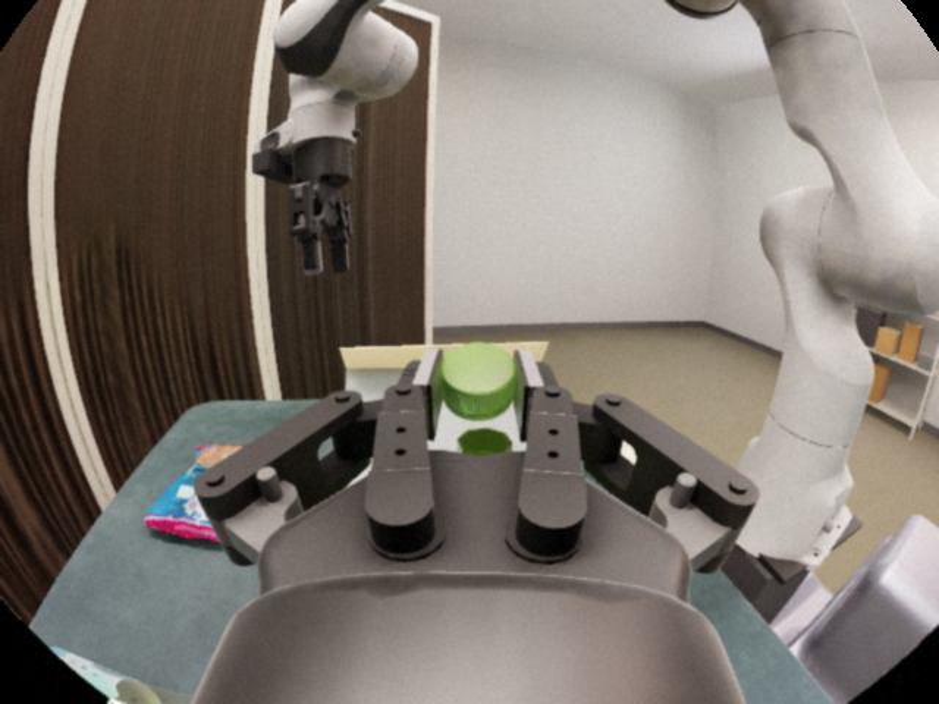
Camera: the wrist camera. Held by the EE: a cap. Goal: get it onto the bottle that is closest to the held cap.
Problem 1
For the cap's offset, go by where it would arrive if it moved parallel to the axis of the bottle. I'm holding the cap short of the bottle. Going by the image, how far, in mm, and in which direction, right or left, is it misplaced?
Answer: 3.8 mm, left
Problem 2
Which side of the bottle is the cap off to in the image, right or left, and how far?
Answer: Left, 3.8 mm
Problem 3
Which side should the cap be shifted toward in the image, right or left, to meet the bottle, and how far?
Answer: Right, 3.8 mm
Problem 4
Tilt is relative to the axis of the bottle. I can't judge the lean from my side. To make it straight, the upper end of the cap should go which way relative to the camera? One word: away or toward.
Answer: away
